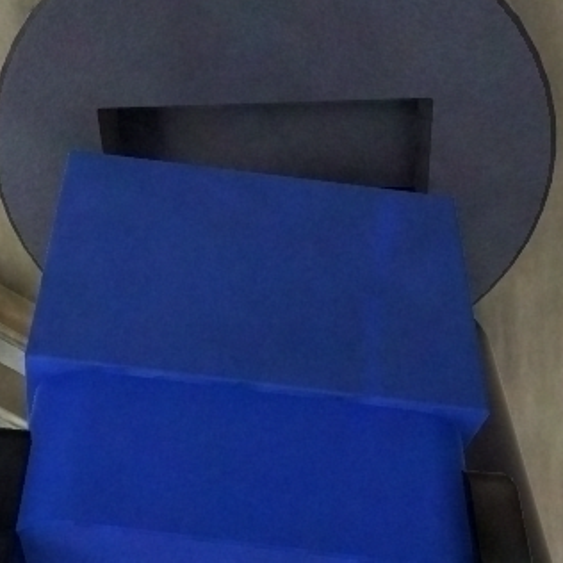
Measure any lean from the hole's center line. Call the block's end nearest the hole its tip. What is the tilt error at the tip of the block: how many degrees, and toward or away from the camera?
15° toward the camera
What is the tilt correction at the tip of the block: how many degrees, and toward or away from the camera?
15° away from the camera
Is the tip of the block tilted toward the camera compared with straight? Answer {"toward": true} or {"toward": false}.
{"toward": true}
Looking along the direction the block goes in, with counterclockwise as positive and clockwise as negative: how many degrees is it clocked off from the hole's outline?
-11°
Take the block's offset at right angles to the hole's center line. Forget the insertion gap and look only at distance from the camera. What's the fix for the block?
Move it away from the camera.
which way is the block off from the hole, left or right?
left
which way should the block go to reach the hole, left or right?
right
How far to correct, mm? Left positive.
-2.7 mm
